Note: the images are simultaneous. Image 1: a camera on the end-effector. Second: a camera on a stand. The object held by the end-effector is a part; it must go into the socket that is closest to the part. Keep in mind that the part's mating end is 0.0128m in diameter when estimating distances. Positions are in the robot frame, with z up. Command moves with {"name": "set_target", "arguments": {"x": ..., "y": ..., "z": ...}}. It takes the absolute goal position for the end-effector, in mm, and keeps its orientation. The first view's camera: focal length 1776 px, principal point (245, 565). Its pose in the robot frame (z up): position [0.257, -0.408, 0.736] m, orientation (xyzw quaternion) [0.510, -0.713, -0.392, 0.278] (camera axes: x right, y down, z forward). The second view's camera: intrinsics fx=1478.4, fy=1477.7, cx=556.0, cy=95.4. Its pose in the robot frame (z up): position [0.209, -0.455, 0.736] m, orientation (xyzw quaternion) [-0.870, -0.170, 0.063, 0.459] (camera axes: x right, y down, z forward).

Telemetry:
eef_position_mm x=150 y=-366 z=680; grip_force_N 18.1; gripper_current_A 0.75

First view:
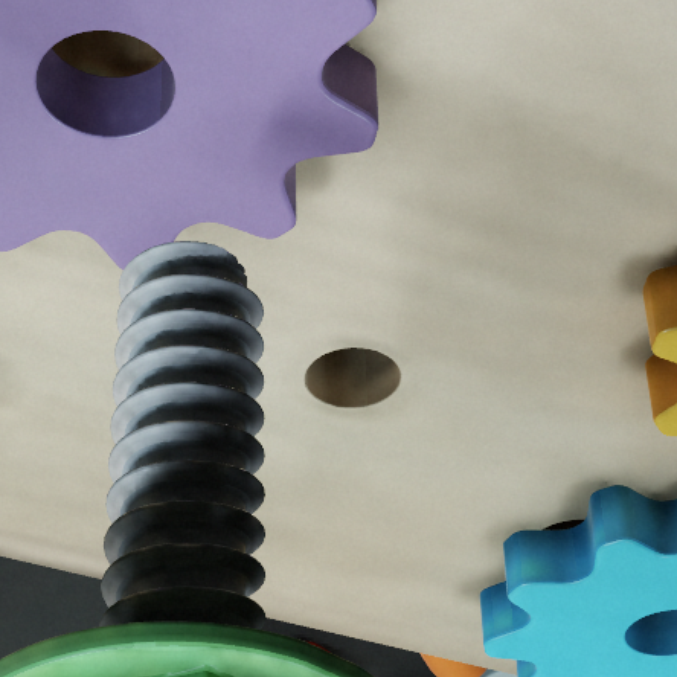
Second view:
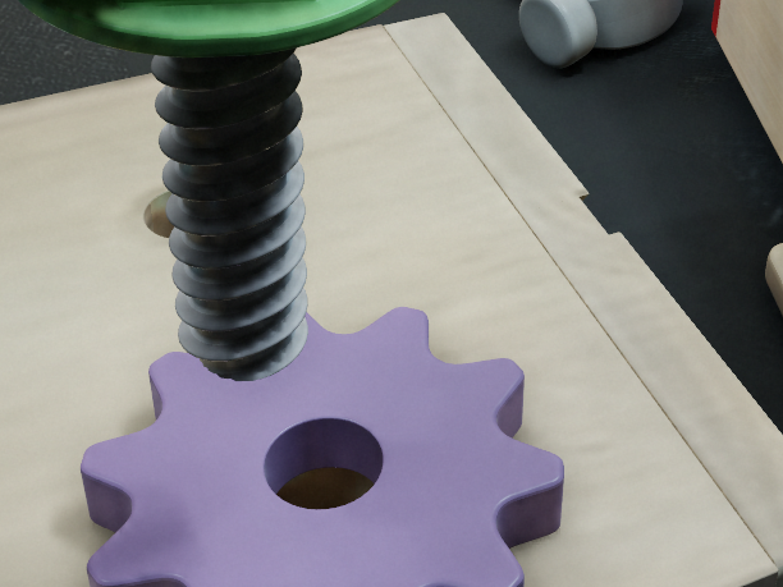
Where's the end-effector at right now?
x=150 y=-366 z=680
